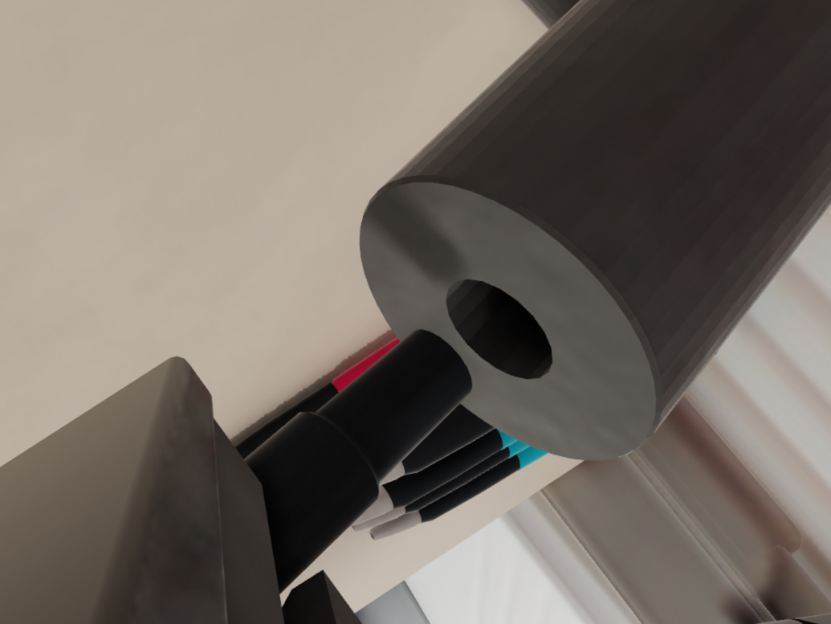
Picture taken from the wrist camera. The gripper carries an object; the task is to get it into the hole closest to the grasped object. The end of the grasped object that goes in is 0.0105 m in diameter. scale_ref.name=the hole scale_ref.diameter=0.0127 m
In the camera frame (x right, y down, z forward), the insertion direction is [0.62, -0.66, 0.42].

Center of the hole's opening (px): (498, 330)
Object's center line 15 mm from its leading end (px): (328, 464)

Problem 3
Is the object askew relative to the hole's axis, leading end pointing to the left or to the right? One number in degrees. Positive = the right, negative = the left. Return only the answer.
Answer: 5

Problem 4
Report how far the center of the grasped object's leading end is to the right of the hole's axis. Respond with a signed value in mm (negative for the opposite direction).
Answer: -2.0

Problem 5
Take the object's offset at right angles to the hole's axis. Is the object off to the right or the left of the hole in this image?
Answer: The left

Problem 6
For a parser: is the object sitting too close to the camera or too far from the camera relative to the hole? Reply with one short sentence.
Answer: It is too close to the camera.

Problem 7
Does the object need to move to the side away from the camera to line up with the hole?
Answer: Yes
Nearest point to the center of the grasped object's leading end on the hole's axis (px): (448, 385)
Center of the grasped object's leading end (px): (439, 363)
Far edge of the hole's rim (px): (476, 353)
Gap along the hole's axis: 8.1 mm
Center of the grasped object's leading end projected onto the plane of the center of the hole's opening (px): (490, 308)
